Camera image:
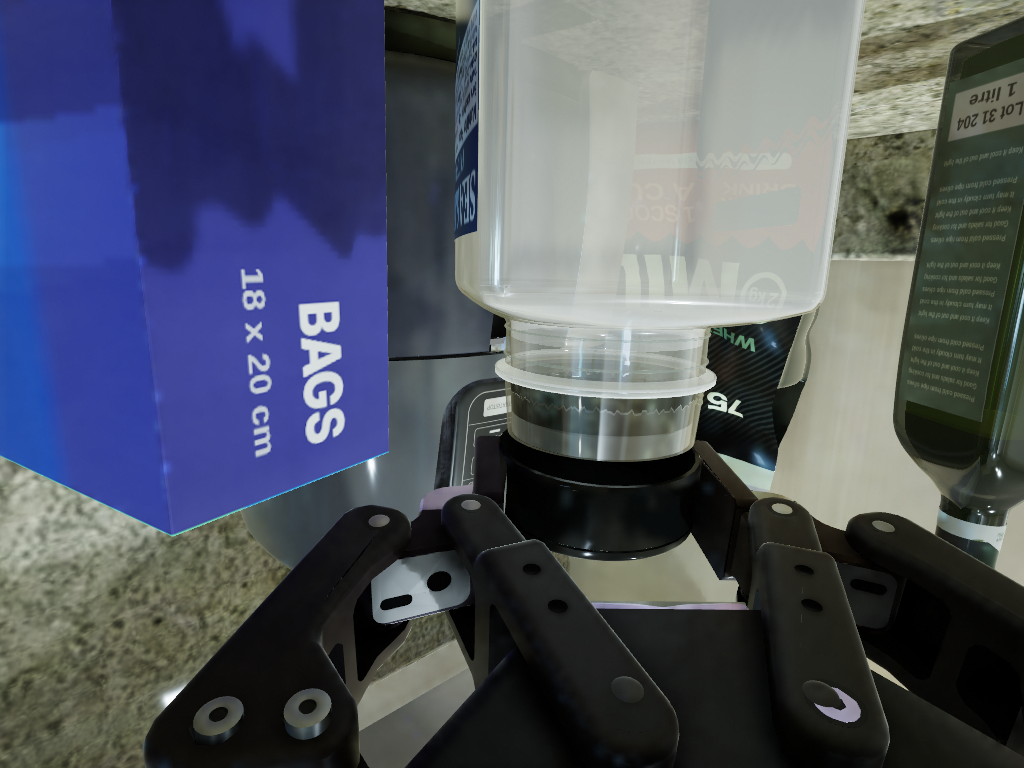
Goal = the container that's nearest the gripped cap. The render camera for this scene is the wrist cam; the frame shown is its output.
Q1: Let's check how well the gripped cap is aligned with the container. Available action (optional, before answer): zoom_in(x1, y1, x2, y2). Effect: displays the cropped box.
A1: zoom_in(430, 300, 730, 600)
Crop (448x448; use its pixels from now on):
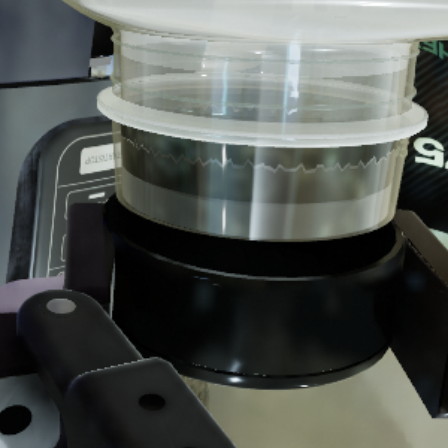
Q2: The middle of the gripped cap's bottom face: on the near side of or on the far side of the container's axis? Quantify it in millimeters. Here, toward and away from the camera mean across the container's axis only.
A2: Far side, 3.9 mm
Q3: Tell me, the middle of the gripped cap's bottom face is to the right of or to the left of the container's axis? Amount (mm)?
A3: Left, 0.2 mm
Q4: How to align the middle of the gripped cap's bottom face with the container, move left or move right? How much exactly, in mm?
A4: Right, 0.2 mm
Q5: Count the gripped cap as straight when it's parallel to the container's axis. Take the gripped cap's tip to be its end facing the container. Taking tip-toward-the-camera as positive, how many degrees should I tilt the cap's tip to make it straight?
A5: -3 degrees
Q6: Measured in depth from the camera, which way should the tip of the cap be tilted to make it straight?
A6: Away from the camera
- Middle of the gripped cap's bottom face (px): [249, 216]
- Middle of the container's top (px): [252, 195]
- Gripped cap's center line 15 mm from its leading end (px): [243, 291]
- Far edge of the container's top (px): [254, 162]
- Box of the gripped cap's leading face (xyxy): [100, 169, 405, 282]
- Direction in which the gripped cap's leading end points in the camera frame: [0.04, -0.96, -0.26]
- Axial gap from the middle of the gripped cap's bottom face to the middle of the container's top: 5.1 mm
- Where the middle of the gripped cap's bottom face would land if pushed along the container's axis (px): [251, 189]
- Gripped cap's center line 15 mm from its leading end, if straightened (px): [245, 293]
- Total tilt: 4 degrees
